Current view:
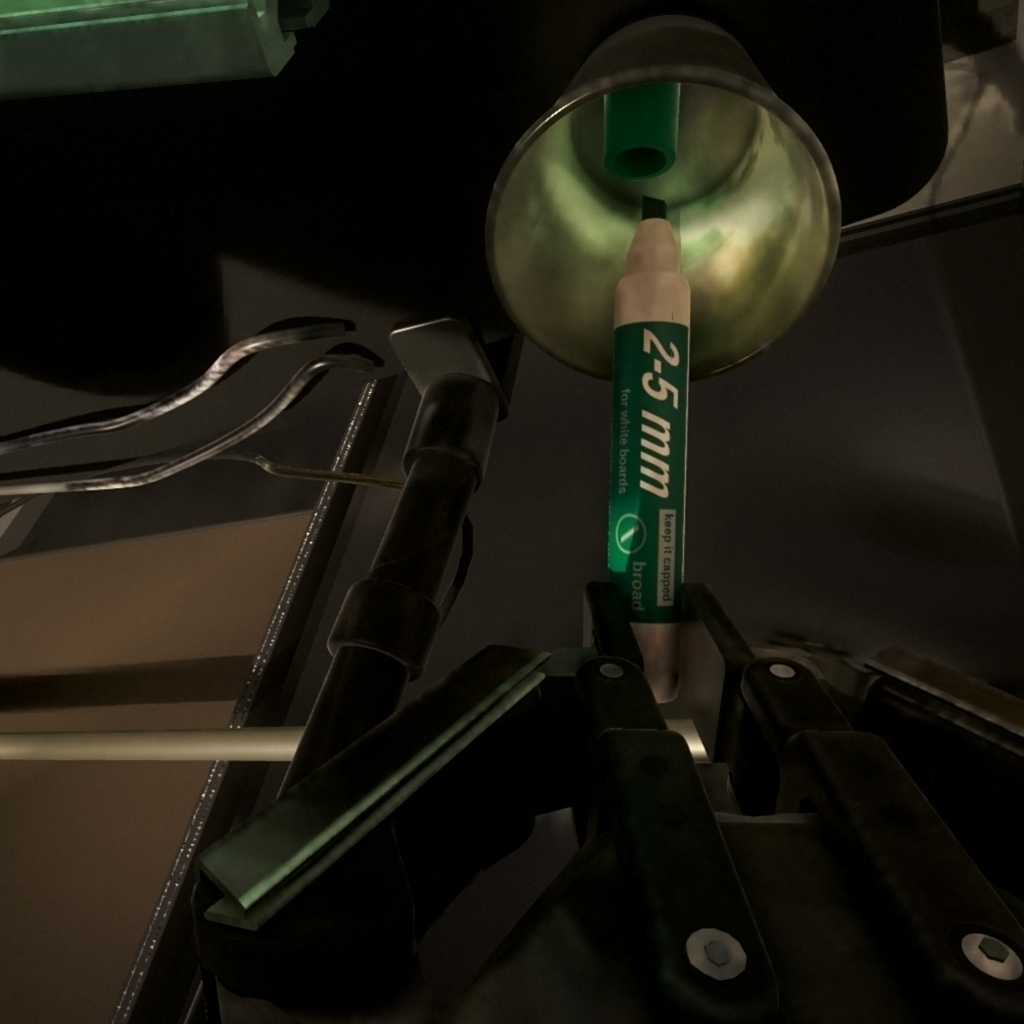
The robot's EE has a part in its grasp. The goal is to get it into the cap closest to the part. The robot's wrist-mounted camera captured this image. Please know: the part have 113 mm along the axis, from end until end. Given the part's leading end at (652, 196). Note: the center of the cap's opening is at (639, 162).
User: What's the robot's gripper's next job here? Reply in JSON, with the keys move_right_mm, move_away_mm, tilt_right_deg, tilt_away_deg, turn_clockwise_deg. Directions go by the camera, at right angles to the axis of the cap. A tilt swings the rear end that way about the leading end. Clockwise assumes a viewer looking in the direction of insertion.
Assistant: {"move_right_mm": -2.9, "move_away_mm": 1.1, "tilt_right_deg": 1, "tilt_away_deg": -4, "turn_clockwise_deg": 0}
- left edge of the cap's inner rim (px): (612, 164)
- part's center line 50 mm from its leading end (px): (646, 416)
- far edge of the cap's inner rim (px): (639, 176)
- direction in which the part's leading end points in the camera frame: [0.03, -1.00, 0.01]
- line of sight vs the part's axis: 66.5°
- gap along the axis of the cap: 8.7 mm
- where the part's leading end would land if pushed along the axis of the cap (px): (652, 159)
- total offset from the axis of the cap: 3.1 mm
